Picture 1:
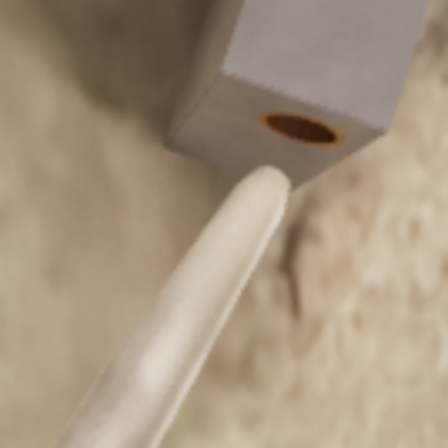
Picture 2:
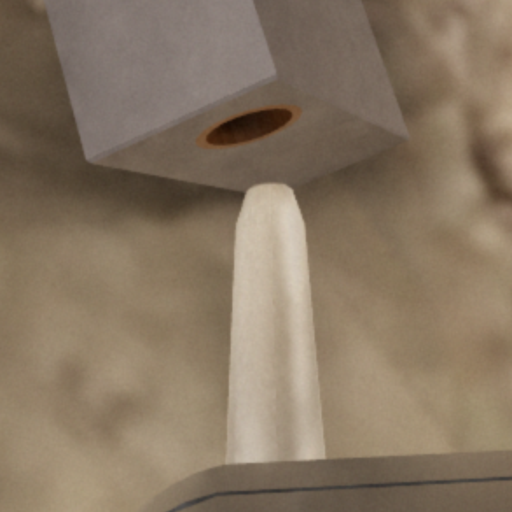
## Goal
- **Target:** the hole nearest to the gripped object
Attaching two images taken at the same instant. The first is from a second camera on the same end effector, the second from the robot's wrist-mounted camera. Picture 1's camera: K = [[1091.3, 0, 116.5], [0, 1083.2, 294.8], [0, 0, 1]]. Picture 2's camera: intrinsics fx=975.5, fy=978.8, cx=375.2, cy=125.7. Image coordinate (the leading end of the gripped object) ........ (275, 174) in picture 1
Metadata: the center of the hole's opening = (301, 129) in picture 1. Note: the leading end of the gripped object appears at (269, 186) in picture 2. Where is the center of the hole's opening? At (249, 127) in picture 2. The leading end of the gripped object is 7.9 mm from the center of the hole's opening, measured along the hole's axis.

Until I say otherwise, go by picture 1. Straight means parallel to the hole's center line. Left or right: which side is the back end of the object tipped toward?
Left
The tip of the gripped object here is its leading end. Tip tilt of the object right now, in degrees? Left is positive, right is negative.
-13.2°
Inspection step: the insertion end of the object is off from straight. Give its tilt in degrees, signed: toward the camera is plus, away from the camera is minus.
-9.0°
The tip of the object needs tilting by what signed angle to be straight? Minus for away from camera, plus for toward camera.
+9.0°
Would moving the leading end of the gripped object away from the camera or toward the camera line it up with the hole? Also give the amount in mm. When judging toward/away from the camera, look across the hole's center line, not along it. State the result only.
toward, 3.2 mm
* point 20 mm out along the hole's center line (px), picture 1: (265, 240)
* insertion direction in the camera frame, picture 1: [0.31, -0.94, 0.11]
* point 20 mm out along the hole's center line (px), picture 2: (293, 267)
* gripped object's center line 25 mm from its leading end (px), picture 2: (272, 374)
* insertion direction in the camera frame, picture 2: [-0.32, -0.91, 0.25]
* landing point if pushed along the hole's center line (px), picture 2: (253, 134)
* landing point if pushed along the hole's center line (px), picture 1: (289, 131)
